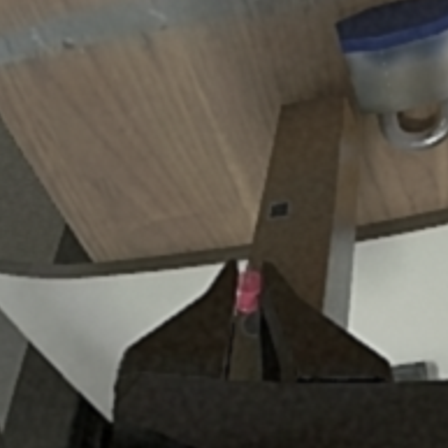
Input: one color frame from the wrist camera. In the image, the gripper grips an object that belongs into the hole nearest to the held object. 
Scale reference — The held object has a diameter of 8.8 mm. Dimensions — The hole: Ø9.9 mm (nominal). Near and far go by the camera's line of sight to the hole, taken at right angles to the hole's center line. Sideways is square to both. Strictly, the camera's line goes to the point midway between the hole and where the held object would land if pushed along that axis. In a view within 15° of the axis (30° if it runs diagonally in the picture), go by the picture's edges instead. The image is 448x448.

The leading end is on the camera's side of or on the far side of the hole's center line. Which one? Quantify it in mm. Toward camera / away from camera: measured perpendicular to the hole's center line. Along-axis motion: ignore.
Far side, 0.1 mm
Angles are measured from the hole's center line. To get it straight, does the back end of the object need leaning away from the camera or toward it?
Away from the camera
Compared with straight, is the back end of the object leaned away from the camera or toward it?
Toward the camera
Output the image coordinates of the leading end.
(246, 303)
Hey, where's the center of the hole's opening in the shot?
(257, 322)
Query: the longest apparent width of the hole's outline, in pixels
29 px
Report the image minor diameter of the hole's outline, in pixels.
22 px
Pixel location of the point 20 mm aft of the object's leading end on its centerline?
(250, 268)
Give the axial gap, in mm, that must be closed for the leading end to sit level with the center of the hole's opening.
11.4 mm
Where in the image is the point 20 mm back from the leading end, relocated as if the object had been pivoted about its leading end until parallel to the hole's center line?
(222, 268)
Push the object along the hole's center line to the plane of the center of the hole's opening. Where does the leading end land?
(258, 321)
